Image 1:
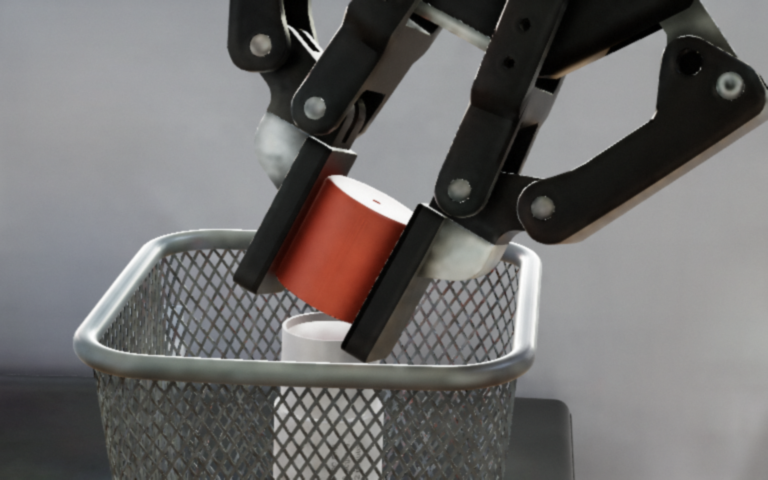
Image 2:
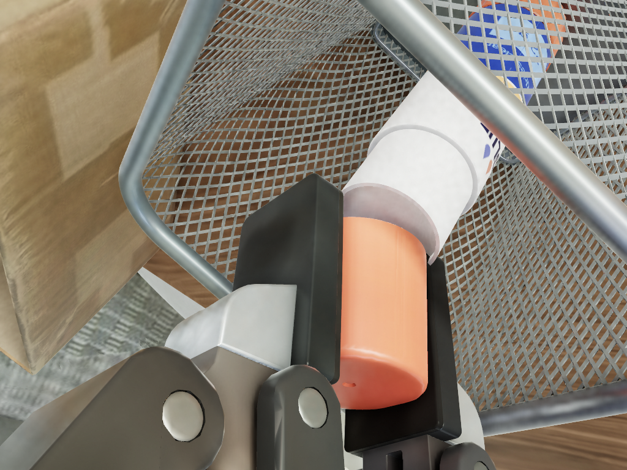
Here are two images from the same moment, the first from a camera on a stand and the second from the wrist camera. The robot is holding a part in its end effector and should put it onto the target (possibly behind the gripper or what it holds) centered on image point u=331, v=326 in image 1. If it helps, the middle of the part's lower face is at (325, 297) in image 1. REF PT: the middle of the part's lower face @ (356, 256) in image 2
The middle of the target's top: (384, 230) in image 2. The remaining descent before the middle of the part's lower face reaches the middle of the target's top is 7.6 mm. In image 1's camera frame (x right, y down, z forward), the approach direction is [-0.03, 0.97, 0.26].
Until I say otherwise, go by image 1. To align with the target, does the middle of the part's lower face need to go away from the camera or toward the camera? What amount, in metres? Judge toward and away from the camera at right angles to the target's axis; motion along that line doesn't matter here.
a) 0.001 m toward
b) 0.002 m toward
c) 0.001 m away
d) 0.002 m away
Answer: d
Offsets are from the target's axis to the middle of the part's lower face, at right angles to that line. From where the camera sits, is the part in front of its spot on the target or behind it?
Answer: in front
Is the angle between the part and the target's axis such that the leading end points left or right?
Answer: Left
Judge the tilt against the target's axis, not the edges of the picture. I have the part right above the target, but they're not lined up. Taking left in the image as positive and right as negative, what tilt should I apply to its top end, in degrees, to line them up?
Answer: 26°
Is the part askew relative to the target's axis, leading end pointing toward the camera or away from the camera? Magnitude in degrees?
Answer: Toward, 1 degree
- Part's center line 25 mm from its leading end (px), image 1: (375, 204)
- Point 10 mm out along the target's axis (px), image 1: (332, 285)
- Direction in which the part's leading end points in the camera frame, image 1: [-0.46, 0.86, 0.21]
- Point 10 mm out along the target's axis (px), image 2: (362, 263)
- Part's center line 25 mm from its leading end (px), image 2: (349, 380)
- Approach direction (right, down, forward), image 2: [0.49, -0.63, 0.61]
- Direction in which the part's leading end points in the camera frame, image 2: [0.09, -0.83, 0.56]
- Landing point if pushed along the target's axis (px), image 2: (372, 231)
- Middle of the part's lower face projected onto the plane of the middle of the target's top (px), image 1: (325, 328)
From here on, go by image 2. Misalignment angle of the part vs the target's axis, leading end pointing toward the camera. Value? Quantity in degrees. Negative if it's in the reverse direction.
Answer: +2
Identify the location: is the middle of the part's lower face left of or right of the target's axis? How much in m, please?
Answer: Left, 0.002 m
